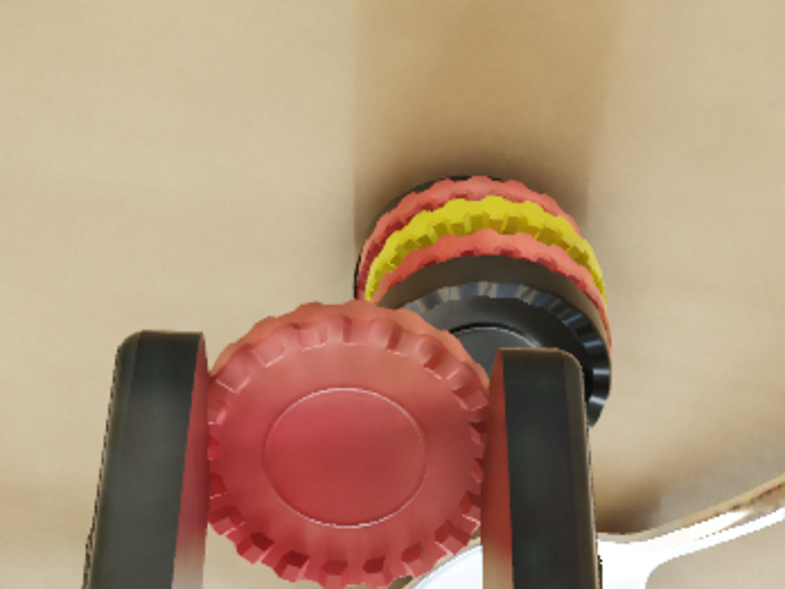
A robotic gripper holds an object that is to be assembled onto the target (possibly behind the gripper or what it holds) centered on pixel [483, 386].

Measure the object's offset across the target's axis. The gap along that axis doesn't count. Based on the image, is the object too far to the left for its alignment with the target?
Yes

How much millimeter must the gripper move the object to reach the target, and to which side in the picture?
15 mm to the right

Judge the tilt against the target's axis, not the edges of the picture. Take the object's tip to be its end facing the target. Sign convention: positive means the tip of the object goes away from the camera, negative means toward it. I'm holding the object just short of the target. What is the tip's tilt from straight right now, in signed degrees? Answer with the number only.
9

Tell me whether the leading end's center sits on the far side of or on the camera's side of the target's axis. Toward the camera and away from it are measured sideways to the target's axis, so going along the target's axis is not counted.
camera's side

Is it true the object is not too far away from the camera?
Yes
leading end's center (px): (346, 437)
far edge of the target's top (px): (480, 481)
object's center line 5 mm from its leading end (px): (345, 463)
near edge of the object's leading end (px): (340, 296)
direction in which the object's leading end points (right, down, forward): [0.03, -0.46, 0.89]
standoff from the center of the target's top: 26 mm
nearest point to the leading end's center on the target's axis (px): (493, 537)
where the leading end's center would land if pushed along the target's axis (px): (355, 292)
